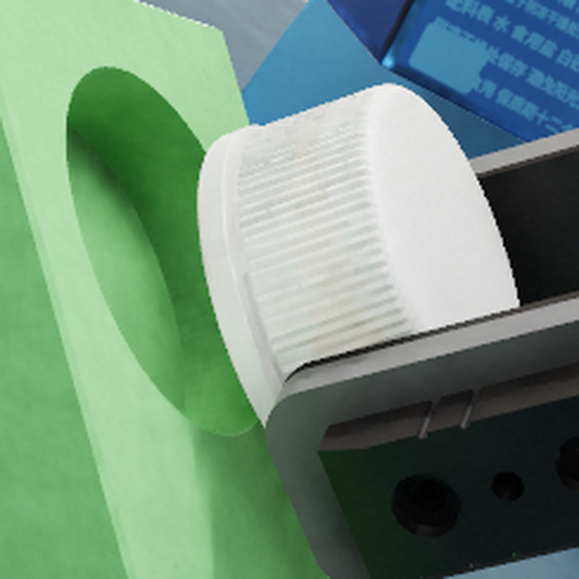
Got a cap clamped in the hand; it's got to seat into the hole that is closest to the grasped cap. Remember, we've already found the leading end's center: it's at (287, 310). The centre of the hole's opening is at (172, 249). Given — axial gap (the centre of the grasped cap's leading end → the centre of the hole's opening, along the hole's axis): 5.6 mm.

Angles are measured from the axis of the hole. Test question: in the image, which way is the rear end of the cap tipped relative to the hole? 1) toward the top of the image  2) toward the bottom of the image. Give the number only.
2

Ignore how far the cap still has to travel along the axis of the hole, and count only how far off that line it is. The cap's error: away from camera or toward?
Away from the camera.

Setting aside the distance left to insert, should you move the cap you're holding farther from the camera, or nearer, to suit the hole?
Nearer

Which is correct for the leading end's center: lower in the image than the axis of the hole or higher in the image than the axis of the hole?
Lower

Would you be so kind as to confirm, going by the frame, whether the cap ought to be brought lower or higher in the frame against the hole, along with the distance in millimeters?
Higher, 9.9 mm

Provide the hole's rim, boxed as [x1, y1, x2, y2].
[65, 66, 271, 435]

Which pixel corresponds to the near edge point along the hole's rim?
(94, 276)

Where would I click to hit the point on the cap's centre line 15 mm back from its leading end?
(421, 265)

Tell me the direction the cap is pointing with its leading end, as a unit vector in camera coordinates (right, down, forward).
[-0.86, 0.32, 0.39]

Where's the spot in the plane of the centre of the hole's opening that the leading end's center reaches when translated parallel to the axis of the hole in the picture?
(239, 329)

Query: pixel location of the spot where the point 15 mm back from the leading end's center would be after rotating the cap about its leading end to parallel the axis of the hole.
(418, 260)
